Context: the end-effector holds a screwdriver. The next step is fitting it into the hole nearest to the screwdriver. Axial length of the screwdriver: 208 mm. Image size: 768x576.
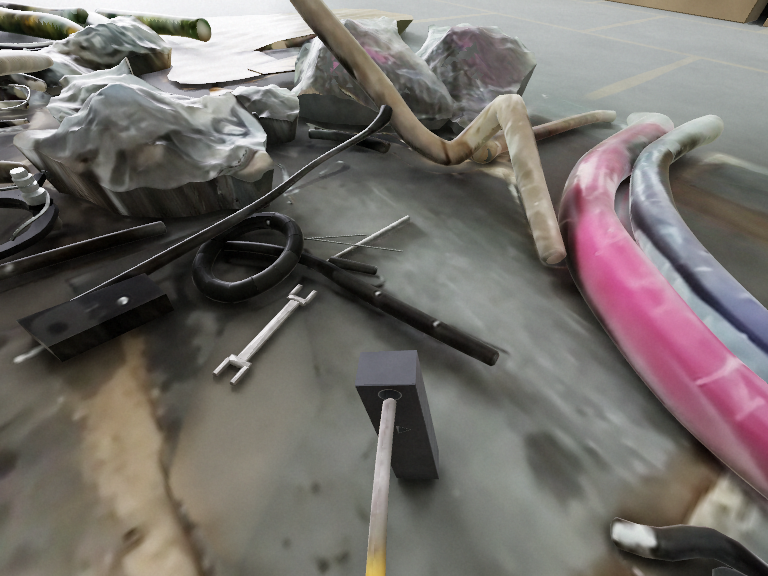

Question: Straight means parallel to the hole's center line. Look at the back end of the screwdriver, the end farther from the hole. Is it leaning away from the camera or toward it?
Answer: Away

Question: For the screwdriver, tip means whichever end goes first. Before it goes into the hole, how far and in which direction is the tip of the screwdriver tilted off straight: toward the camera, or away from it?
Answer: 3° toward the camera

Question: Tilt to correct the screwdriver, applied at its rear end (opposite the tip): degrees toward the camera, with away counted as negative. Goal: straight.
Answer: 3°

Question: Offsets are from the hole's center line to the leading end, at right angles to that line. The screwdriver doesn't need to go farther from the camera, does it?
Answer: Yes, it does.
